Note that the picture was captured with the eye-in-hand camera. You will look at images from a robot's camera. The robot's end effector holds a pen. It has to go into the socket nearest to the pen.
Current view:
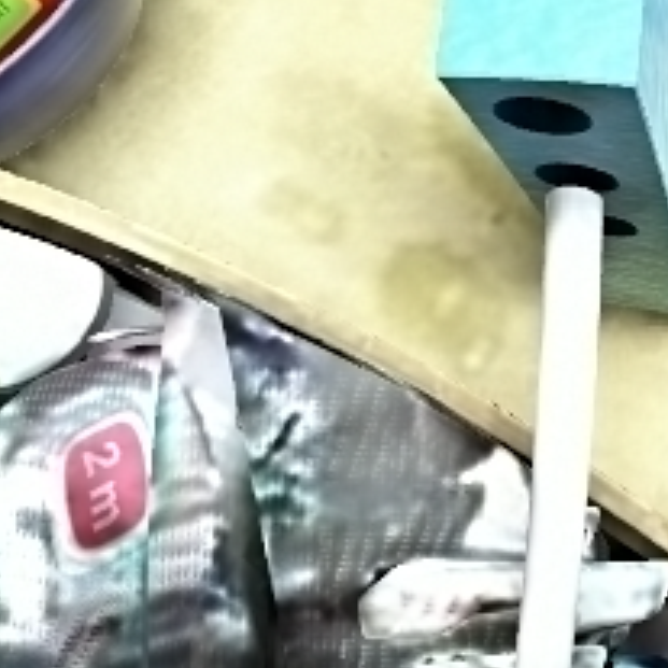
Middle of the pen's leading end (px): [574, 196]
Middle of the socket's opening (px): [576, 178]
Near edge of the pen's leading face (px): [575, 185]
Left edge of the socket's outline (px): [533, 171]
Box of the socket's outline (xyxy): [533, 162, 619, 192]
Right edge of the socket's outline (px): [619, 185]
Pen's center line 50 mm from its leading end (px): [557, 501]
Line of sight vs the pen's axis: 65.9°
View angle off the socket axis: 70.2°
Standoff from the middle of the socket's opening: 1.9 mm
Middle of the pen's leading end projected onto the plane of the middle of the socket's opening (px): [576, 185]
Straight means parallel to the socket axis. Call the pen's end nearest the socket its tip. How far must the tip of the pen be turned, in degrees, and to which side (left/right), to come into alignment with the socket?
4.0 degrees, right
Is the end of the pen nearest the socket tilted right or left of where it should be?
left
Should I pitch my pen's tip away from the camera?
No.
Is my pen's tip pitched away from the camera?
Yes.
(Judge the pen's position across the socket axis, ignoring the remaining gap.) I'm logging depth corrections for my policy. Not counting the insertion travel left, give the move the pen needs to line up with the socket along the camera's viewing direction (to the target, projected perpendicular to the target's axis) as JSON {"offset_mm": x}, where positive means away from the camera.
{"offset_mm": -3.5}
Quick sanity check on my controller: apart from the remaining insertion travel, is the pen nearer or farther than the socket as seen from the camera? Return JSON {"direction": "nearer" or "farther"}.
{"direction": "farther"}
